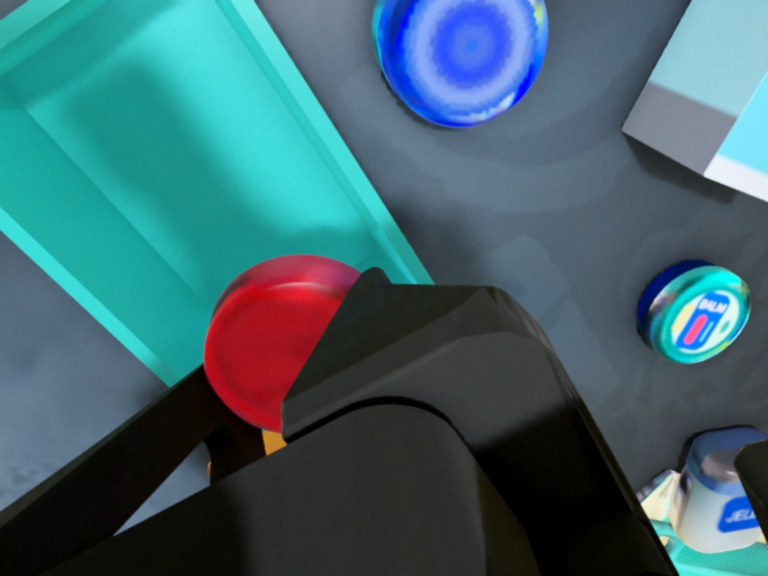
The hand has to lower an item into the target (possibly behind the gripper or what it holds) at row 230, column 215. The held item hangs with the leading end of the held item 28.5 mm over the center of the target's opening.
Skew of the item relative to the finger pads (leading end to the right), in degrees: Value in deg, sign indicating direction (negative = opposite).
0
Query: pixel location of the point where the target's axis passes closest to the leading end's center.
(217, 296)
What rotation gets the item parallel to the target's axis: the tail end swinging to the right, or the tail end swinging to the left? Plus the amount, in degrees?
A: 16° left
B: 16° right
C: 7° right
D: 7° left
C
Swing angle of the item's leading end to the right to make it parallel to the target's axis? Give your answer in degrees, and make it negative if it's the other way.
-7
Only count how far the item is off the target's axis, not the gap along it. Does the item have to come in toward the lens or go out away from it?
in
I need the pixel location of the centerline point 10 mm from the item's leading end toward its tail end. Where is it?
(302, 364)
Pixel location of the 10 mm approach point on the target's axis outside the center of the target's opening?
(216, 251)
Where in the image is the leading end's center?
(302, 334)
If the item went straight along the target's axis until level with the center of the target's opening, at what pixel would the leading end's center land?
(287, 266)
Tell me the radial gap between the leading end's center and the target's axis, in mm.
18.4 mm
